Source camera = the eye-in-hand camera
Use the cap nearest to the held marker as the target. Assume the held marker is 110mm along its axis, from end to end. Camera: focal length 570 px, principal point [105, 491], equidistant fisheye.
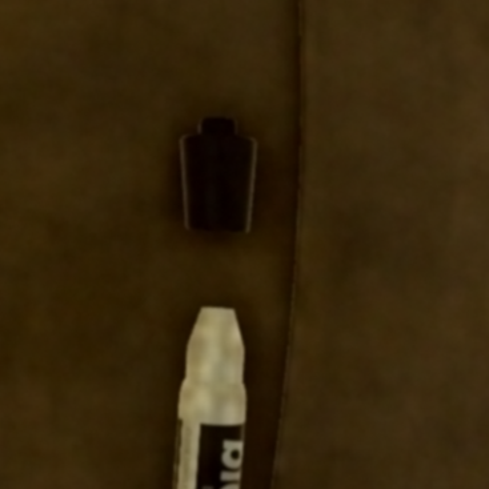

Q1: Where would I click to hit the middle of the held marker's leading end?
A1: [217, 308]
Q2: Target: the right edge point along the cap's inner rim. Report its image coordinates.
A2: [247, 231]
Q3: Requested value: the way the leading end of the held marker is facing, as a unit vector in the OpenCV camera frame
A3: [0.03, -0.96, -0.29]
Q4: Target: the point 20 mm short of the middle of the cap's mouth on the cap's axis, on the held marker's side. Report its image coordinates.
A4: [215, 308]
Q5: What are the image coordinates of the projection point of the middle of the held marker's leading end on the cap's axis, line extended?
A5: [215, 309]
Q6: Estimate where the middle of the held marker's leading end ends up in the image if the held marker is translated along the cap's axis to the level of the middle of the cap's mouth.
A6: [220, 229]
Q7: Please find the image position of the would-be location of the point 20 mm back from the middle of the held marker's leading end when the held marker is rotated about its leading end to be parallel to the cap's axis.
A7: [214, 384]
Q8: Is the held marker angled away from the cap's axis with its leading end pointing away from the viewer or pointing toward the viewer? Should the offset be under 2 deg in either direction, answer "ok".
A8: Away
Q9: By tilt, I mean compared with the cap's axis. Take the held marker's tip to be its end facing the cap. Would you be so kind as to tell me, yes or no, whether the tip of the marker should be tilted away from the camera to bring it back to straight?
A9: No
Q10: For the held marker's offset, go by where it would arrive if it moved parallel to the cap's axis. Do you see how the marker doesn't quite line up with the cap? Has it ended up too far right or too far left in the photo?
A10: It's ended up too far right.
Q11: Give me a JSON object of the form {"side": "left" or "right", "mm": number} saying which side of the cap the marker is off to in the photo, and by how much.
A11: {"side": "right", "mm": 0.7}
